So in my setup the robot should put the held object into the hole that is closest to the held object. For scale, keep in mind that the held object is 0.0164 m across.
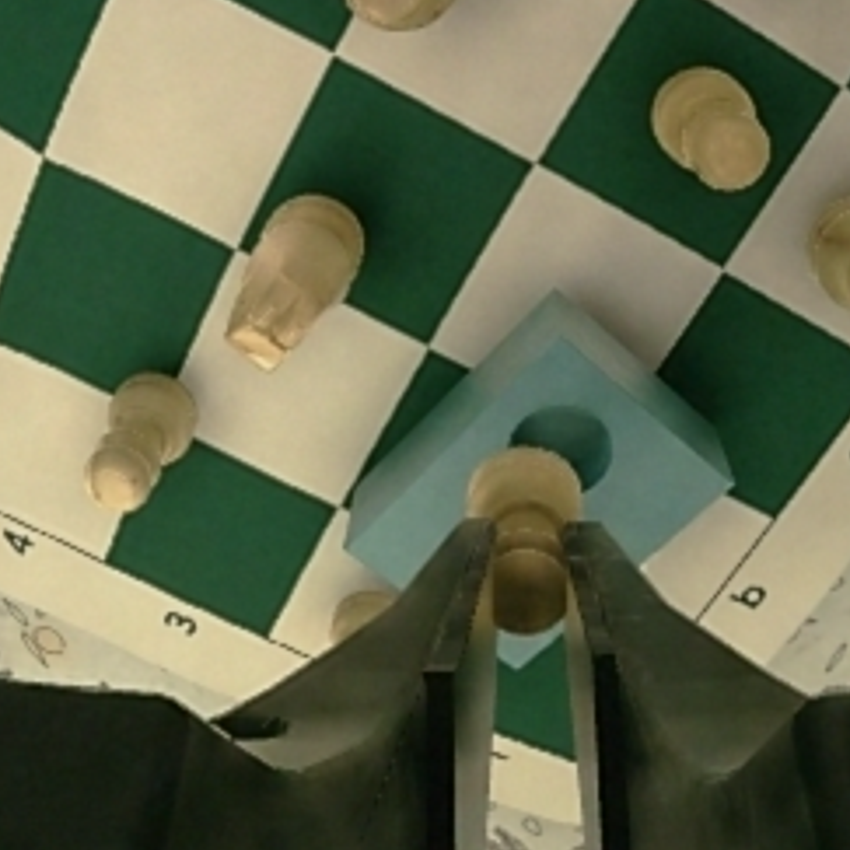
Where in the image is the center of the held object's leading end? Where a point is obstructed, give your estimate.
[524, 495]
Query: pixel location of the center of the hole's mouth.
[560, 452]
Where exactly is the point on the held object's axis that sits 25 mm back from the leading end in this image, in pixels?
[525, 599]
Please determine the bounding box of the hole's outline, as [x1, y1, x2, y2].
[506, 405, 613, 498]
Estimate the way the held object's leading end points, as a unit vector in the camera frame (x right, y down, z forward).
[-0.06, -0.40, 0.92]
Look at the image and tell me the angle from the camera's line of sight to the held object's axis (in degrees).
31°
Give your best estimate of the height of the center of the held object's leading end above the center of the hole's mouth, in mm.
17.7 mm
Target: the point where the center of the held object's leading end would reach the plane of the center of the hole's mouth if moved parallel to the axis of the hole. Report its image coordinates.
[521, 436]
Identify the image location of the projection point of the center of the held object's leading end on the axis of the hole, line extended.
[566, 512]
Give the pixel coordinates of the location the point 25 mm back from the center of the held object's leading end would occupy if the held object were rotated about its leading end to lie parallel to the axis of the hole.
[528, 601]
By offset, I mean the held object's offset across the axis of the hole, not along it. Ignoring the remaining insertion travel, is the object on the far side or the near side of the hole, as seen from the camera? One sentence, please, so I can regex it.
It is on the near side.
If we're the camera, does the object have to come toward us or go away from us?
away from us
